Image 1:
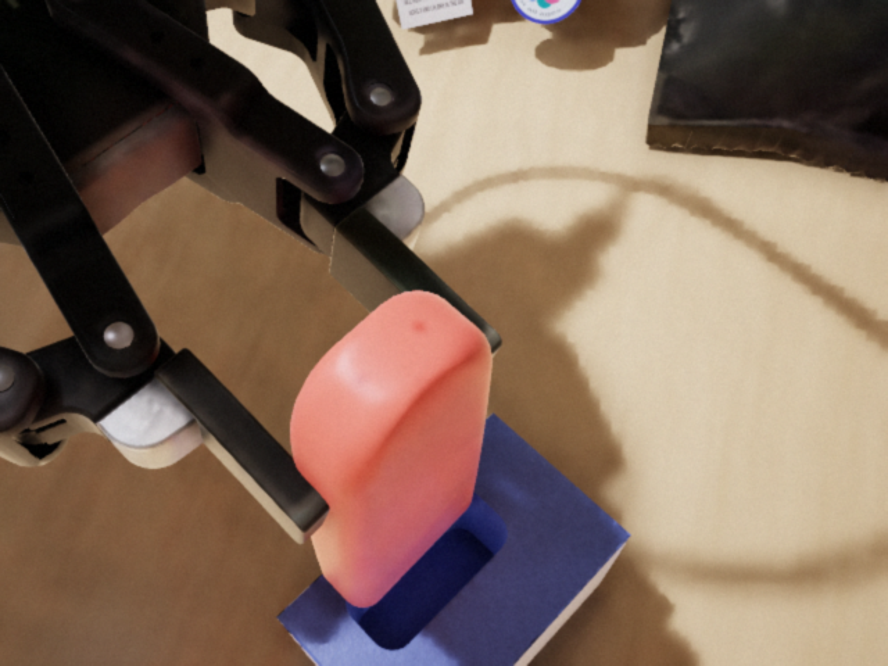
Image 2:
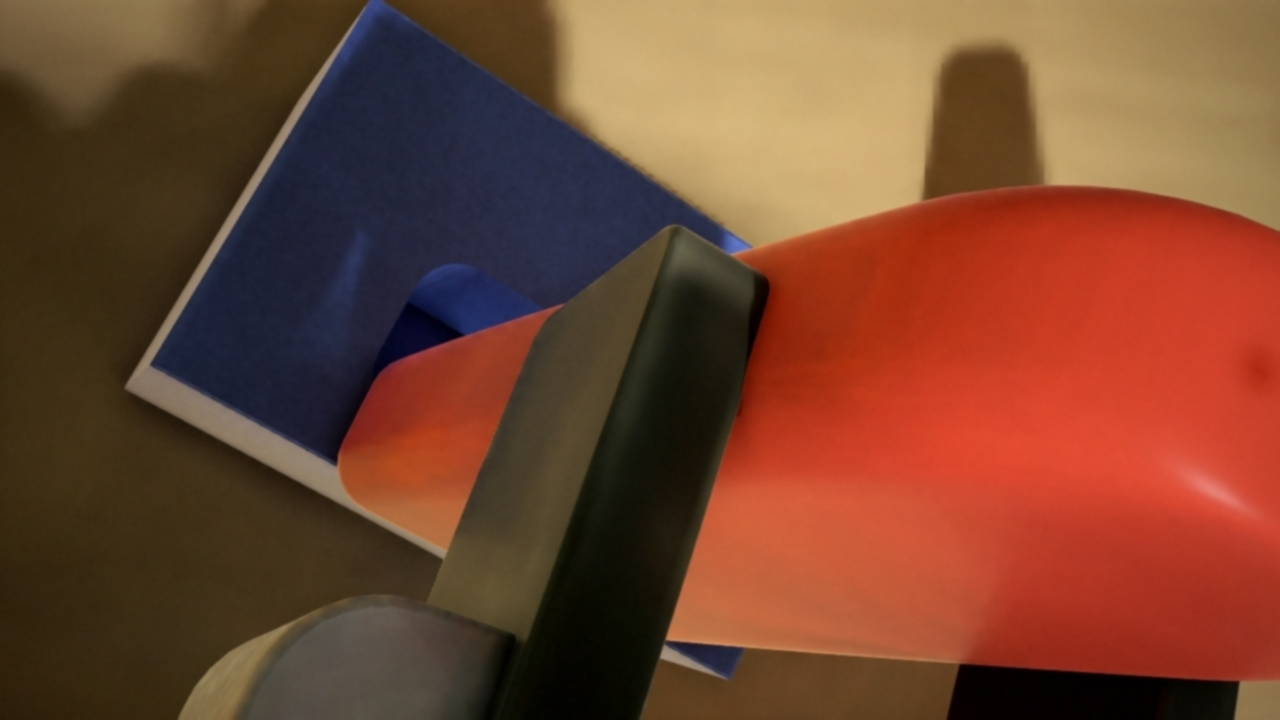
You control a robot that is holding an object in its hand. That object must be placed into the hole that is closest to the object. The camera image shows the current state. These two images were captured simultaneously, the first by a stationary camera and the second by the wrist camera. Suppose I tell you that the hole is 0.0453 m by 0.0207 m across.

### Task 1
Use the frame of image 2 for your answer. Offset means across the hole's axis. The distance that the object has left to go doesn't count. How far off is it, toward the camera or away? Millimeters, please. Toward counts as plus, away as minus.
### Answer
+6.0 mm
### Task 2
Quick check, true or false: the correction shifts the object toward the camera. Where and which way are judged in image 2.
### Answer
False
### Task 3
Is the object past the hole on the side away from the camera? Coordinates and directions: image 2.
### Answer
No
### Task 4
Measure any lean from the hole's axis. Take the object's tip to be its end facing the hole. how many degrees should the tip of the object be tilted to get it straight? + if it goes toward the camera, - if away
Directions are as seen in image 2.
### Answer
-3°
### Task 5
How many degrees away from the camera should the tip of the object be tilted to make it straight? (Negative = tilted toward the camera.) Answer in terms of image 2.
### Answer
3°
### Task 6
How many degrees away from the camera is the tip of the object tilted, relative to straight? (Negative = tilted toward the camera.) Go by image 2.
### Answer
-3°
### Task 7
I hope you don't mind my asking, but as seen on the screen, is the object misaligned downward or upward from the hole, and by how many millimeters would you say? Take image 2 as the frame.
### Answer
Downward, 9.8 mm
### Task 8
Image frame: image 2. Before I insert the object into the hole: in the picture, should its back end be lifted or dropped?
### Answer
Dropped
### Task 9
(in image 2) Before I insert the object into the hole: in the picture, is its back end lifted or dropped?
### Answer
Lifted
